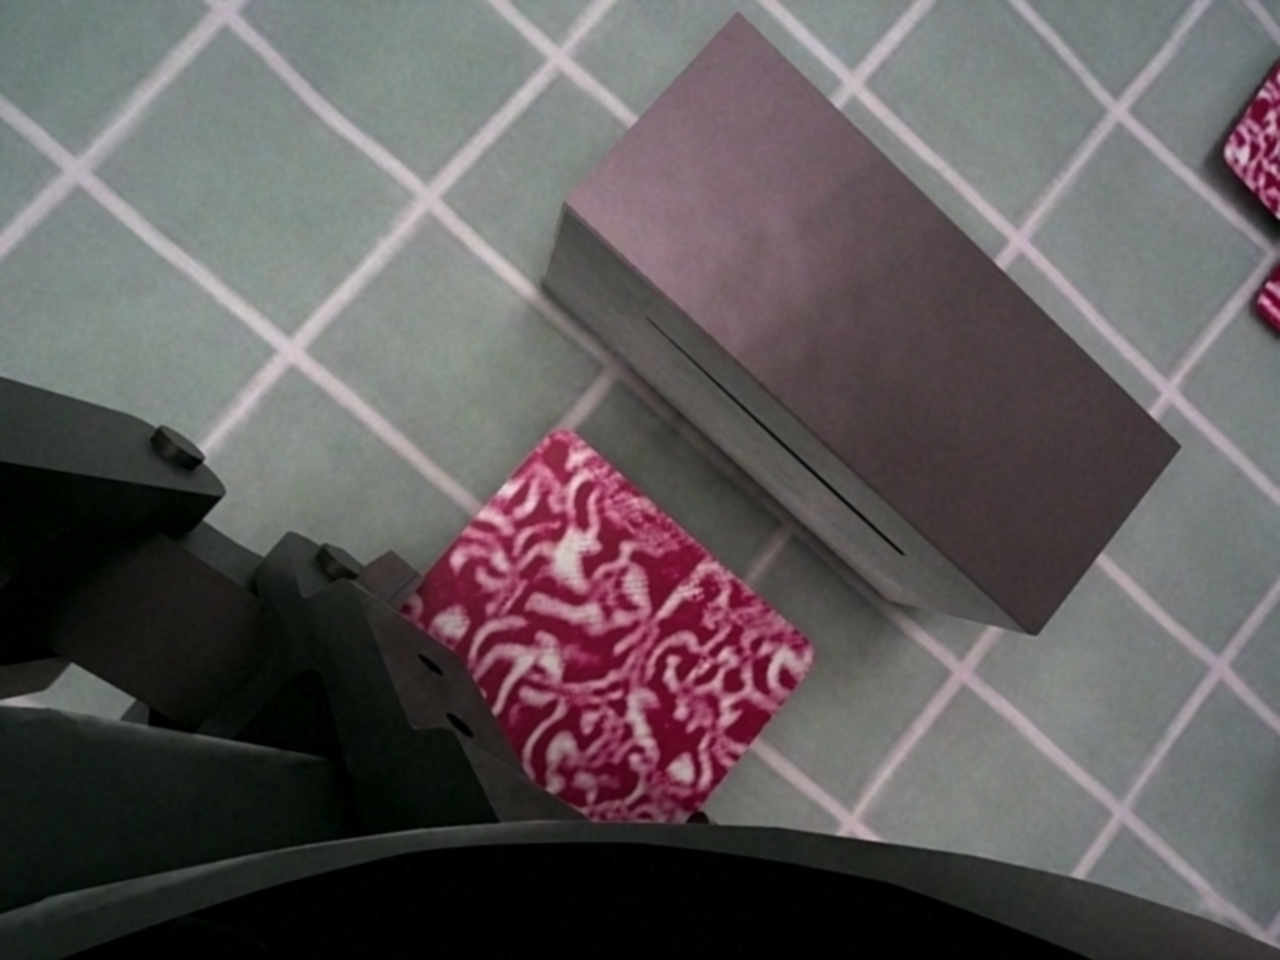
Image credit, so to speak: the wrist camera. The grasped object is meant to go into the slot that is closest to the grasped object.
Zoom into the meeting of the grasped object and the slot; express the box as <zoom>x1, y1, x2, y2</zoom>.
<zoom>340, 150, 1060, 870</zoom>
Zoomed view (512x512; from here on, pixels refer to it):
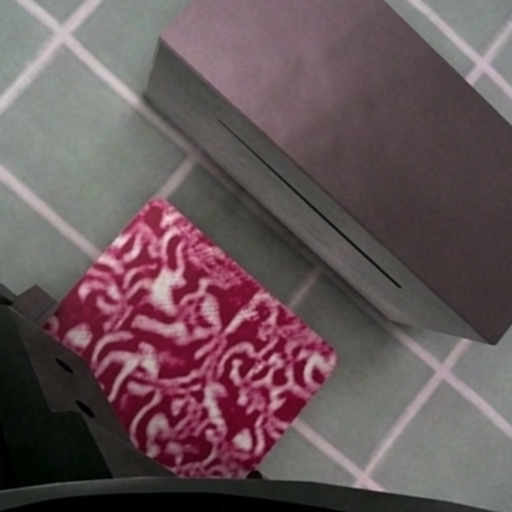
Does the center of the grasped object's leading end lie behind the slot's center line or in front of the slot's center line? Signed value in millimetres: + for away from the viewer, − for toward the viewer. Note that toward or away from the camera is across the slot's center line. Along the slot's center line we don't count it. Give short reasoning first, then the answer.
Leading end at (252, 276), slot at (311, 206)
Gap along the axis ≈ 21.5 mm
Pushed straight in, it lands at (312, 204)
Its miss has a component of 1.9 px toward the viewer
Scale that way ≈ 1.12 px/mm
Offset = 1.9 / 1.12 = 1.7 mm
=> -1.7
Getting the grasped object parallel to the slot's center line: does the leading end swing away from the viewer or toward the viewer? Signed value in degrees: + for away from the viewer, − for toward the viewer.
-2
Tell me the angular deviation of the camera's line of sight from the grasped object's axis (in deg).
81°
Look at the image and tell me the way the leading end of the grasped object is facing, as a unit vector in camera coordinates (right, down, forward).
[0.64, -0.75, 0.16]
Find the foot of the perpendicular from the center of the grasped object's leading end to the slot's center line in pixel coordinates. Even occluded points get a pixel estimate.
(251, 277)
